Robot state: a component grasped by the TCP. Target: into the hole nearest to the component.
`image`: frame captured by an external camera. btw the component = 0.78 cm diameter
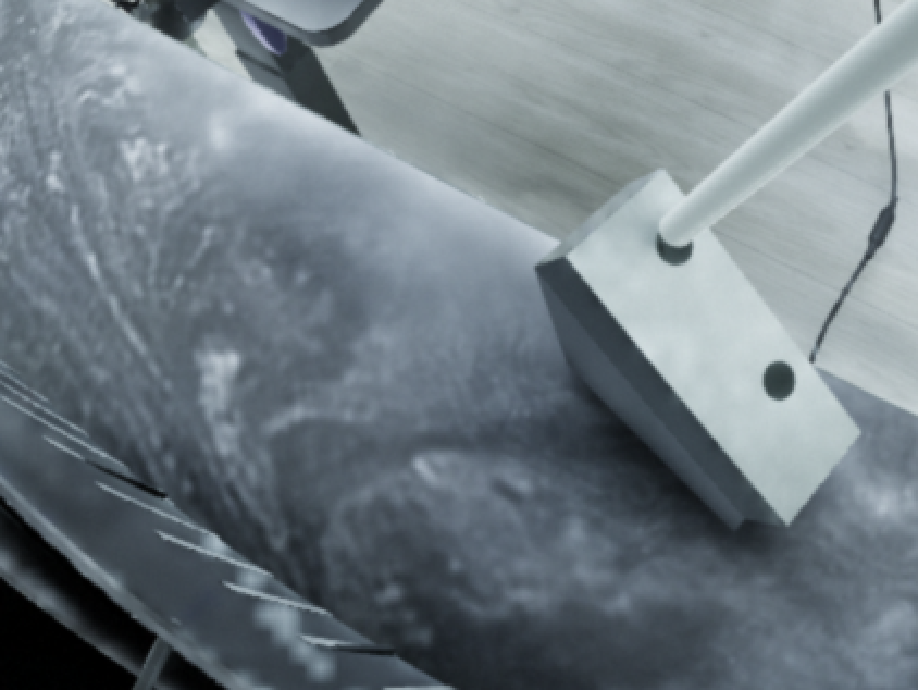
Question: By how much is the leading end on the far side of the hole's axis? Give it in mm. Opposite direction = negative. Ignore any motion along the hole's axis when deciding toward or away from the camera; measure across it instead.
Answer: -1

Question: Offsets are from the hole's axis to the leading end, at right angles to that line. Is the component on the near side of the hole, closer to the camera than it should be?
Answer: Yes

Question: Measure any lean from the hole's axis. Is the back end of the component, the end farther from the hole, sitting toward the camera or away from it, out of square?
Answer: Toward the camera

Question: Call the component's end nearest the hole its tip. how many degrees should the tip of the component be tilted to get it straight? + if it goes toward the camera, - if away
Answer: +5°

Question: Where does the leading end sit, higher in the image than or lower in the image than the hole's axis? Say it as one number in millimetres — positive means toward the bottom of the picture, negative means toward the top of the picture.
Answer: -3

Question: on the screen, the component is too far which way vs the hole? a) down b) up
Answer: b

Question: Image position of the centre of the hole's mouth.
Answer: (674, 244)

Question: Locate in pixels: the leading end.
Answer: (676, 229)

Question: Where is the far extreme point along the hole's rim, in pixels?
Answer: (692, 239)

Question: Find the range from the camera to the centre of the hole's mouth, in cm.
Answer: 19.5 cm

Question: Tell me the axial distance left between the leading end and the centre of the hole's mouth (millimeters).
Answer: 5 mm

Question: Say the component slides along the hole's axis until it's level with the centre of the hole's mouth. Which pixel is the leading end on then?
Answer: (666, 232)

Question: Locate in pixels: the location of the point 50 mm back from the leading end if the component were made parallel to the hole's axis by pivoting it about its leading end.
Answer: (817, 185)
